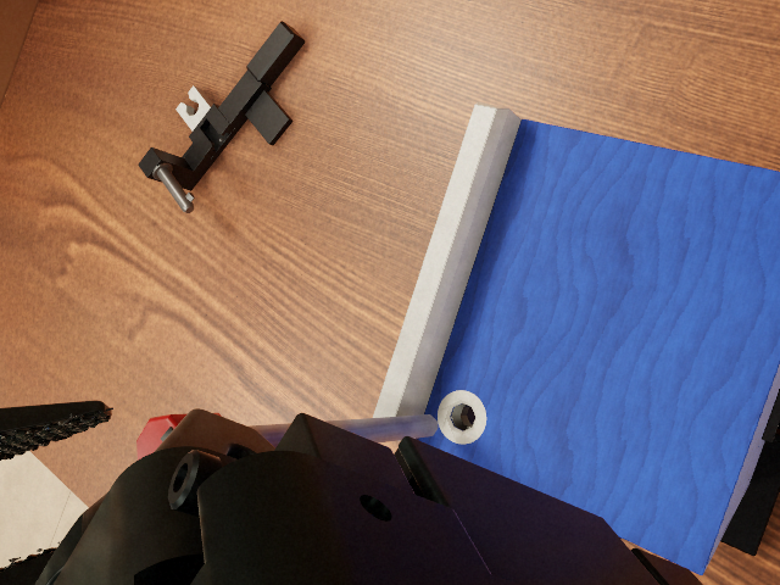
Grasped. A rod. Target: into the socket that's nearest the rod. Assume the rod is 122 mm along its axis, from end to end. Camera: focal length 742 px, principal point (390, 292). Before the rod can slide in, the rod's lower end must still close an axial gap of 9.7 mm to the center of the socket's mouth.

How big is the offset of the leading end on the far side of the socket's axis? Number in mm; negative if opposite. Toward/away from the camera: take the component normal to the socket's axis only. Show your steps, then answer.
Leading end at (433, 425), socket at (461, 417)
Gap along the axis ≈ 9.7 mm
Pushed straight in, it lands at (446, 423)
Its miss has a component of 16.0 px farther from the camera
Scale that way ≈ 2.68 px/mm
Offset = 16.0 / 2.68 = 6.0 mm
So: +6.0
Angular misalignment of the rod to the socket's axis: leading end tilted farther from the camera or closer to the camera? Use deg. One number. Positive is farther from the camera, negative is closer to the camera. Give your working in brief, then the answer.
If it were straight, the rod would be seen about 26° from end-on
It's seen about 25° from end-on
Its rear end leans 26 - 25 = 1° closer to the camera, so its leading end points farther from the camera
So: +1
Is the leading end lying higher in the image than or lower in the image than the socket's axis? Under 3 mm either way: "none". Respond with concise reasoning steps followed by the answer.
Leading end at (433, 425), socket at (461, 417)
Gap along the axis ≈ 9.7 mm
Pushed straight in, it lands at (446, 423)
Its miss has a component of 4.3 px down in the image
Scale that way ≈ 2.99 px/mm
Offset = 4.3 / 2.99 = 1.4 mm
So: none
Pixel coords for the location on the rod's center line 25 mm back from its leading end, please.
(398, 428)
